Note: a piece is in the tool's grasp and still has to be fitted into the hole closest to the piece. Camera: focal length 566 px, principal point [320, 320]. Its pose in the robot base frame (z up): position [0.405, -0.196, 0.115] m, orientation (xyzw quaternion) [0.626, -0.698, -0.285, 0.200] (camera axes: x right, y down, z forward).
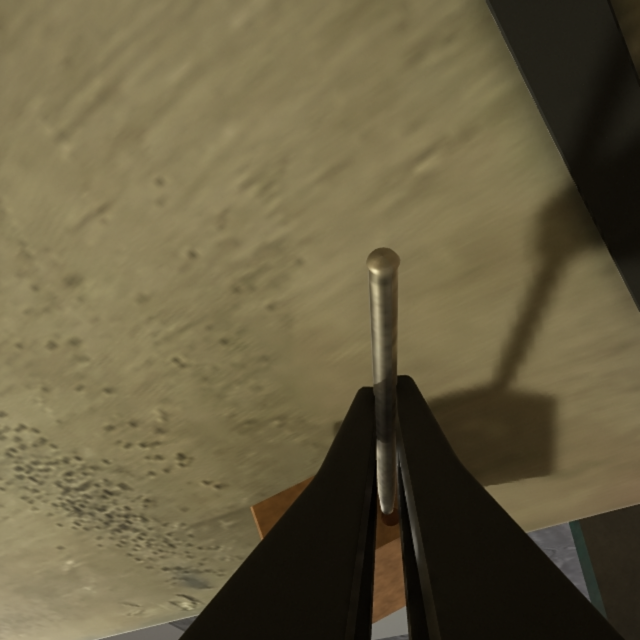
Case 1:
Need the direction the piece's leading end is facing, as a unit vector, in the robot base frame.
[-0.99, 0.05, -0.16]

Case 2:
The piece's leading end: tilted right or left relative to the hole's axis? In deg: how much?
Left, 6 deg

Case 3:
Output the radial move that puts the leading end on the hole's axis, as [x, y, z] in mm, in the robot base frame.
[0.0, -0.4, 0.1]

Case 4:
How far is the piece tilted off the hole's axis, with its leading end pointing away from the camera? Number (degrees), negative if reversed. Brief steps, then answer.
If it were straight, the piece would be seen about 32° from end-on
It's seen about 22° from end-on
Its tail end leans 32 - 22 = 10° closer to the camera, so its leading end points farther from the camera
So: 10

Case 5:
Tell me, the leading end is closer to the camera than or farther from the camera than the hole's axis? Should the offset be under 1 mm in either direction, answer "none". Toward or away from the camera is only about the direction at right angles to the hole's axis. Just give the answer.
none

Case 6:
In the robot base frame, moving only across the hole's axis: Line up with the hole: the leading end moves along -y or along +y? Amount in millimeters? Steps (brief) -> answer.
Move right ≈ 0.4 mm, along [0.10, -0.96, -0.25]
Move farther from the camera ≈ -0.2 mm, along [-0.03, 0.24, -0.97]
y: 0.4 × -0.96 + -0.2 × 0.24 = -0.4 mm
So: -y, 0.4 mm

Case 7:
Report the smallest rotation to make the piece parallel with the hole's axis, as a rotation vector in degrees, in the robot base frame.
[-1, 9, 9]
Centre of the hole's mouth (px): [391, 516]
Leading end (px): [387, 508]
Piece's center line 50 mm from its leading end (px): [385, 413]
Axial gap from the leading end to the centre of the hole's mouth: 4.0 mm
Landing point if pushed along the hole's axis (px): [389, 516]
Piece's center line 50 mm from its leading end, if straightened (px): [350, 386]
